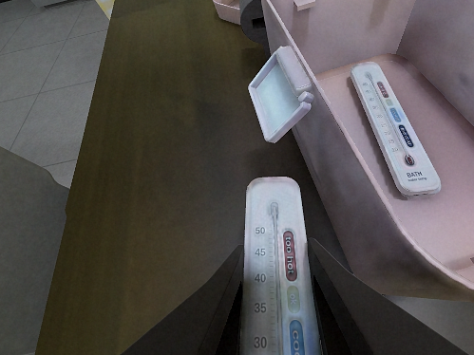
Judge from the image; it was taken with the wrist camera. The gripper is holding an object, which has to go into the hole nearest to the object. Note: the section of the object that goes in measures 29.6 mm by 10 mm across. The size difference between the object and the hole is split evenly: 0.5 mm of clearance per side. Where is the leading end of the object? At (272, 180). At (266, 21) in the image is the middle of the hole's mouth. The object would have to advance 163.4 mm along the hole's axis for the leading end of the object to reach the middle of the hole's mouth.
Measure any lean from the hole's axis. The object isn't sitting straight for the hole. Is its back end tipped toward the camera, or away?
Toward
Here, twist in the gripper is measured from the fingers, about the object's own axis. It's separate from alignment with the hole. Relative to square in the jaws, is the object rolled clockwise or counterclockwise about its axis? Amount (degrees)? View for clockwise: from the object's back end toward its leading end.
clockwise, 1°
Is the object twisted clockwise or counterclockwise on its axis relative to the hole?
clockwise
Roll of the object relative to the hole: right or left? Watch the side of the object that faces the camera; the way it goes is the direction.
right
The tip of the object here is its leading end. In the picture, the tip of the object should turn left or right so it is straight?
left
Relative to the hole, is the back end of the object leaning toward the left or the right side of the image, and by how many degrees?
Toward the left side, 3 degrees
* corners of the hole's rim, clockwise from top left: (250, 19), (282, 13), (283, 23), (252, 29)
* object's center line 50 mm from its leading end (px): (276, 277)
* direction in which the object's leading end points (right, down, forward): [0.00, -0.70, 0.71]
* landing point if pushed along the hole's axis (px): (255, 23)
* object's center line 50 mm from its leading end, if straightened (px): (283, 280)
